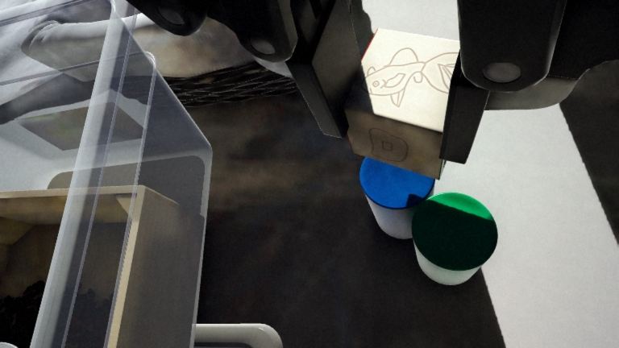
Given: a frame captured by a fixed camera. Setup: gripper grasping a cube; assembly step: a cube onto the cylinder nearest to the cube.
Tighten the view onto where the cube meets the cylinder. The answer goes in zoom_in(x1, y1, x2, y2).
zoom_in(300, 40, 520, 260)
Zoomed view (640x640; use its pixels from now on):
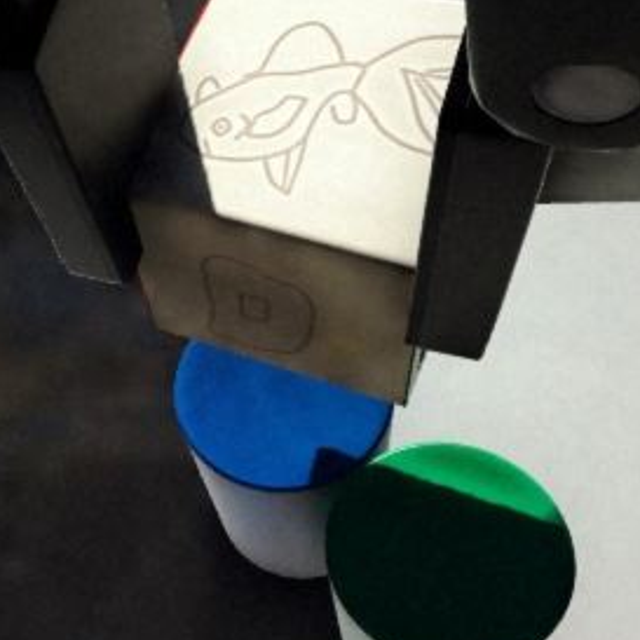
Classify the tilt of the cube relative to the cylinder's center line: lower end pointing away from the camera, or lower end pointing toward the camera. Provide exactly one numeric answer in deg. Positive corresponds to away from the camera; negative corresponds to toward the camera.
-3
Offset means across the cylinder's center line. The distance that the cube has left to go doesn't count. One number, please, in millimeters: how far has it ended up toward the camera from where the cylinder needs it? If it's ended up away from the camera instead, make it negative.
-7.3 mm
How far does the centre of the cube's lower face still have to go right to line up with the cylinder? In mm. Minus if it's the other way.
-6.7
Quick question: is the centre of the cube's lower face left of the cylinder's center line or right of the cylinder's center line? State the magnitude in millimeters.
6.7 mm right
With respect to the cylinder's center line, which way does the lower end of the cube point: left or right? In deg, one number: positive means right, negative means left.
-2
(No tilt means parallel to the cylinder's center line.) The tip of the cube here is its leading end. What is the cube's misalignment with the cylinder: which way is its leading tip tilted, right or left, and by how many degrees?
Left, 2 degrees
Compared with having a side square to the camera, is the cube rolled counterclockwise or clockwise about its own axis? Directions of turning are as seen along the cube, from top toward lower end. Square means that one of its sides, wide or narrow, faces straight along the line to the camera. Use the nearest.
Clockwise
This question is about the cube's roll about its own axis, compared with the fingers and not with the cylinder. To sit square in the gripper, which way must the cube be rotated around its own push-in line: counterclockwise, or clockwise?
It must be rotated counterclockwise, by 5 degrees.
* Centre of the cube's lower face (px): (319, 262)
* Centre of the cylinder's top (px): (281, 386)
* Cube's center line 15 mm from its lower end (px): (318, 190)
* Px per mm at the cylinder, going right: 7.5
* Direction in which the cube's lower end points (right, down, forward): [0.26, 0.41, 0.88]
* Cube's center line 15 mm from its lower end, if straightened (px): (315, 197)
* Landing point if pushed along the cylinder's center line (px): (325, 331)
